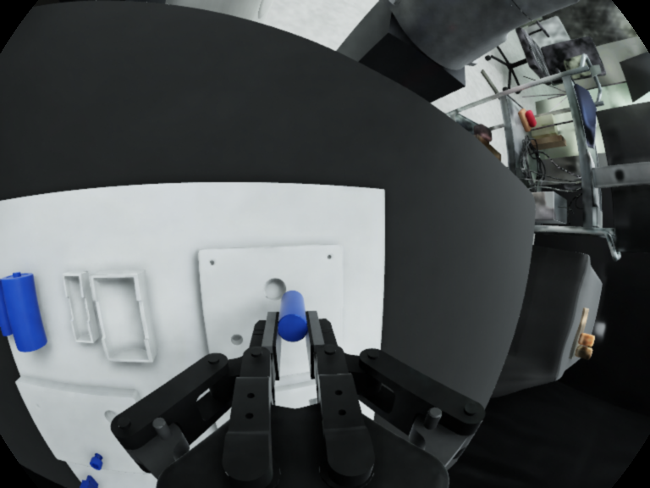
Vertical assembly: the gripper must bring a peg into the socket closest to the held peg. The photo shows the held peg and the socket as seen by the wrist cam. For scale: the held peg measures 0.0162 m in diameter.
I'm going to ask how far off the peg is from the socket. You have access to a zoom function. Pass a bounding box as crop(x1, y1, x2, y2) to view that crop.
crop(230, 250, 360, 380)
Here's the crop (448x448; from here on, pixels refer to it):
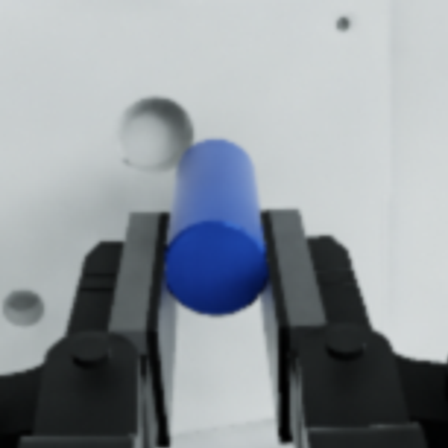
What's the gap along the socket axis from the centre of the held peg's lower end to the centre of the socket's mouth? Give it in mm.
17 mm
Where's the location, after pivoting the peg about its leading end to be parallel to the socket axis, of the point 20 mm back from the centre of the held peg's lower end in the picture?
[244, 205]
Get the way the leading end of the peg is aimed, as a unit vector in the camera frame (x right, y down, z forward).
[-0.12, -0.08, 0.99]
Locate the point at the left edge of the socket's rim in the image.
[115, 138]
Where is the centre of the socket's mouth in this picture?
[154, 136]
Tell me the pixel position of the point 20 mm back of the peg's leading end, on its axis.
[215, 208]
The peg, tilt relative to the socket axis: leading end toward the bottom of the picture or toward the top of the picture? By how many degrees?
1° up
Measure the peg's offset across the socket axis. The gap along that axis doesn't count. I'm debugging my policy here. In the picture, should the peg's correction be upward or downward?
Upward
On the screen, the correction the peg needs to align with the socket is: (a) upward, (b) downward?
(a) upward
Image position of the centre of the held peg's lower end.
[215, 176]
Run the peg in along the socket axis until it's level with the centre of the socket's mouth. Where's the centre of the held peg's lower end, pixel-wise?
[195, 155]
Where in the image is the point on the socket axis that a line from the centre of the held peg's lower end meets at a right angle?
[171, 155]
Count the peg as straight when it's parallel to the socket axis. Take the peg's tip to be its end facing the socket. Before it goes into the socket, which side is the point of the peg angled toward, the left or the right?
It's angled toward the right.
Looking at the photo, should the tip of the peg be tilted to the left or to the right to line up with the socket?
To the left.
